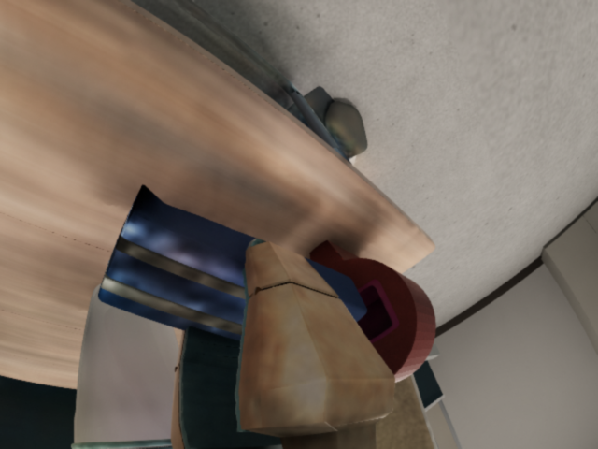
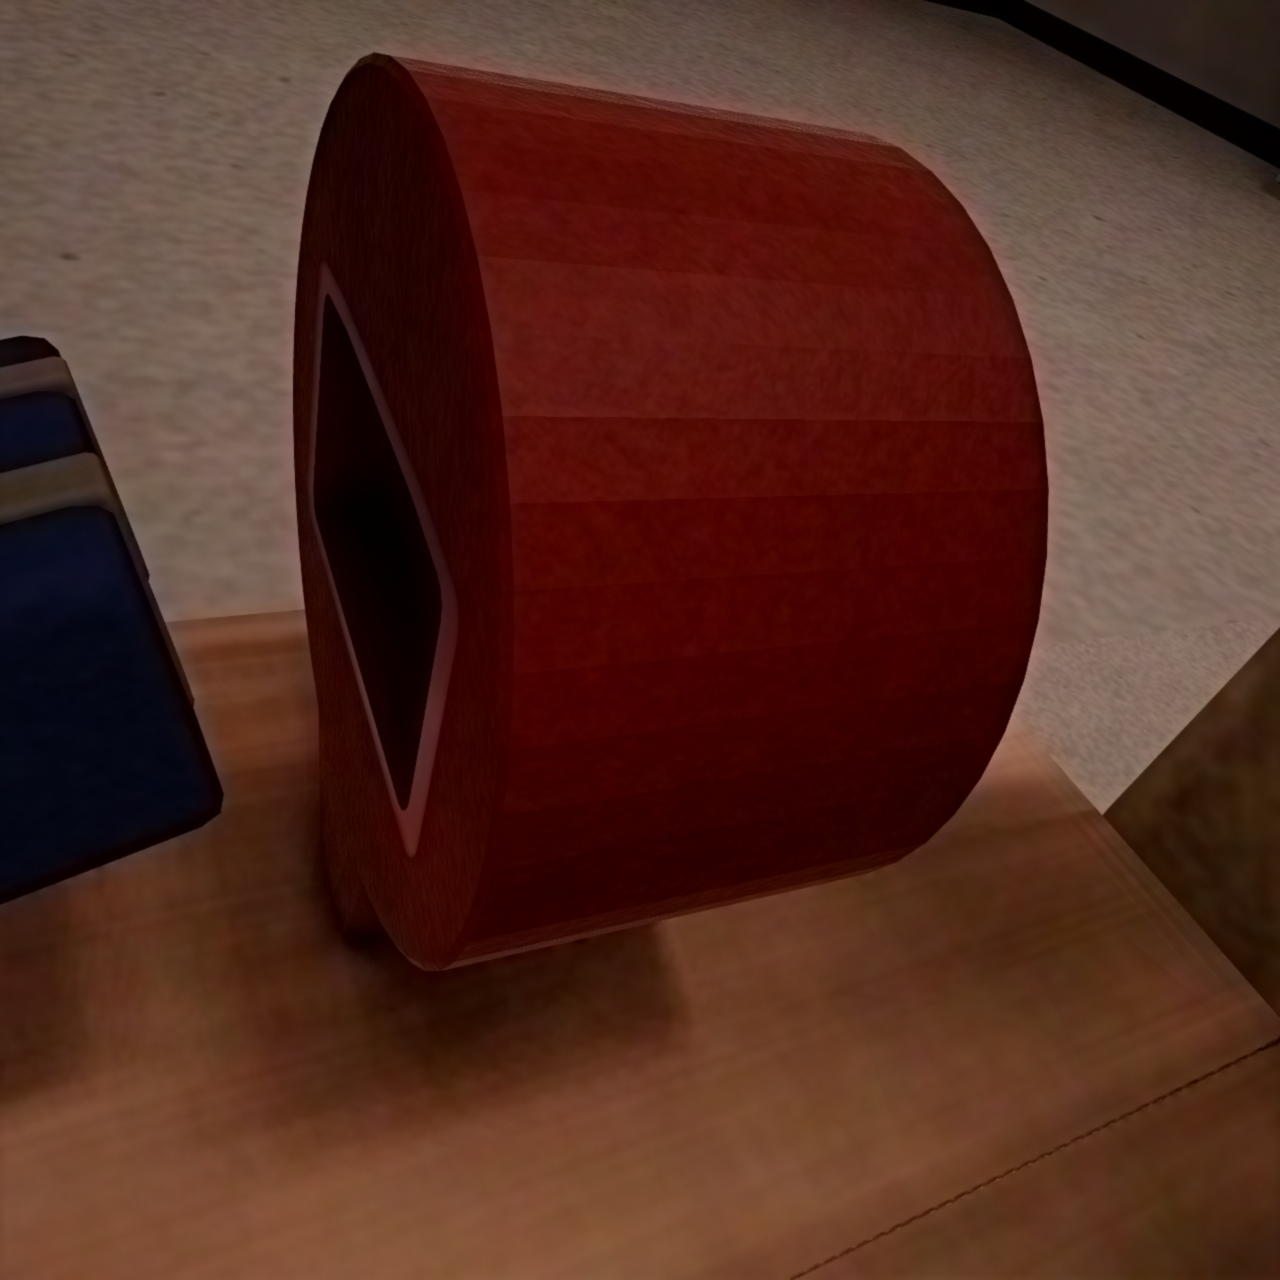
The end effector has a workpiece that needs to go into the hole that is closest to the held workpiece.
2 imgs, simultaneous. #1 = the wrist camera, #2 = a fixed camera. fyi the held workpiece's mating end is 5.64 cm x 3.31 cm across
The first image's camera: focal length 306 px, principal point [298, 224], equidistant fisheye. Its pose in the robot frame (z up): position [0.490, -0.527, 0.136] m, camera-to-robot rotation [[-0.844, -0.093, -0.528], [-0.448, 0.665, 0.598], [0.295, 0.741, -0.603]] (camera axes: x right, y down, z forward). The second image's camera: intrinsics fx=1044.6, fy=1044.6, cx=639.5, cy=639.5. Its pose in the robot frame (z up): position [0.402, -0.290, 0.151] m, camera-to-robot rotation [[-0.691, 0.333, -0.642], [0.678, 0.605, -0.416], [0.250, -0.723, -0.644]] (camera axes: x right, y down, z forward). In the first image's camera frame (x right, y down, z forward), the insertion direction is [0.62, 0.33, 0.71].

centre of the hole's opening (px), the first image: [350, 324]
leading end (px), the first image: [332, 321]
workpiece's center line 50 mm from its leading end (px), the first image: [270, 301]
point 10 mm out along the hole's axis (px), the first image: [343, 323]
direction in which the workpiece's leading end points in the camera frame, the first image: [0.76, 0.40, 0.51]
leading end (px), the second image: [137, 549]
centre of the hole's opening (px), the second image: [363, 535]
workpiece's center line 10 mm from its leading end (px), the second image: [36, 577]
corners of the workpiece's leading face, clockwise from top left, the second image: [49, 314], [141, 548], [239, 821], [131, 550]
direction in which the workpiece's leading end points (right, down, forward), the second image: [0.87, -0.33, 0.37]
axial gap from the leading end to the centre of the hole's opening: 0.024 m
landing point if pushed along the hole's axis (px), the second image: [363, 540]
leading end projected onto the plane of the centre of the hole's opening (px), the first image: [349, 323]
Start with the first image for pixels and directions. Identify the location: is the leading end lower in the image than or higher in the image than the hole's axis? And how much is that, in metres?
0.000 m
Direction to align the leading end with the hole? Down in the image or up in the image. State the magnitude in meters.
0.000 m
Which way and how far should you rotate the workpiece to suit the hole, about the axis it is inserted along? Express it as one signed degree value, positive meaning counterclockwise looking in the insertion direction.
-9°
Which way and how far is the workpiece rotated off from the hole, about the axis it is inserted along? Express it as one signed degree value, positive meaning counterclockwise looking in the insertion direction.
+9°
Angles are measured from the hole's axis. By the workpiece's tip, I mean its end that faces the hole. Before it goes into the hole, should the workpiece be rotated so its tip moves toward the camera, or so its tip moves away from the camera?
It should be rotated so its tip moves away from the camera.
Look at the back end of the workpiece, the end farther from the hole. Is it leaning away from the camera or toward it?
Away
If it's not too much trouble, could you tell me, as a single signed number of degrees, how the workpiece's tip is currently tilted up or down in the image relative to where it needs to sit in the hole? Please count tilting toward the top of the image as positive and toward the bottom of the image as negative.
-6°
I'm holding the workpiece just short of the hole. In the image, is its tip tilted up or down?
Down
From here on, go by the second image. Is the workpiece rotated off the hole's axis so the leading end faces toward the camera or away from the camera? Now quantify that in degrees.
toward, 2 deg
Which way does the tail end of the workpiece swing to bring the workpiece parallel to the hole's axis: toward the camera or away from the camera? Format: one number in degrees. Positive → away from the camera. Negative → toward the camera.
-2
